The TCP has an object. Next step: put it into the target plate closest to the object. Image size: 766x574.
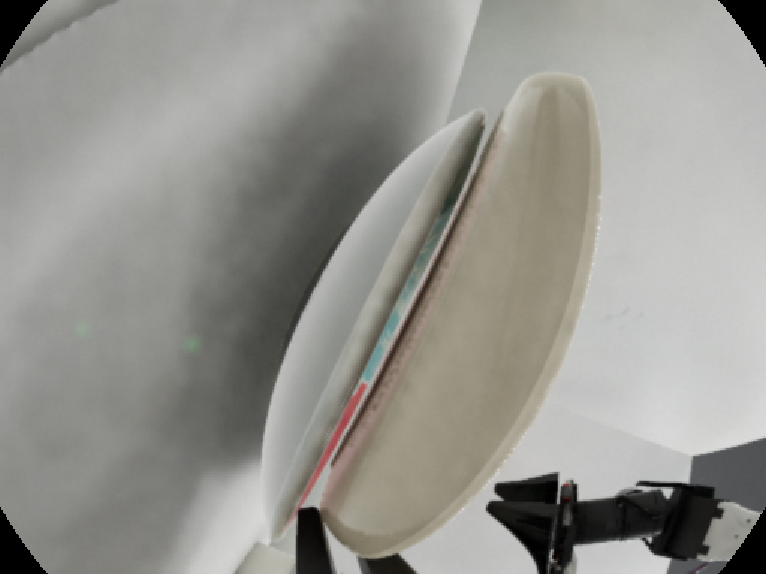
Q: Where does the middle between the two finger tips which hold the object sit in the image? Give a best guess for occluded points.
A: (335, 519)
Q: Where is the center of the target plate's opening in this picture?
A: (392, 331)
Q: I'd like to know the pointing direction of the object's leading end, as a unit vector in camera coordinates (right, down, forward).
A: [-0.89, -0.43, 0.11]
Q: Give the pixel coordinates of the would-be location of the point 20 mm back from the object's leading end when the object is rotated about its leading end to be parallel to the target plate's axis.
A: (458, 308)
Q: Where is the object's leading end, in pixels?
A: (418, 289)
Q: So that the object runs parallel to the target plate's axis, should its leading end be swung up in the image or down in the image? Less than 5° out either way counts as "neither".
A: neither
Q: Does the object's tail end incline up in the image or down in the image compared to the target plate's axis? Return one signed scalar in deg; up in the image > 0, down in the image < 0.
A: 0
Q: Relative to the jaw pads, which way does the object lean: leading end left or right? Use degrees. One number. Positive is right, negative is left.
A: -51
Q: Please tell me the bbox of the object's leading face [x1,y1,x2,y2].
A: [326, 105, 502, 470]
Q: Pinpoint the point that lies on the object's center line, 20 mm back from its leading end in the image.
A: (457, 308)
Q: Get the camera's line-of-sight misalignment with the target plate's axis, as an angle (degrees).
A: 89°
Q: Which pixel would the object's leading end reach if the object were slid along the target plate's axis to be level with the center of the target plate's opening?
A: (413, 286)
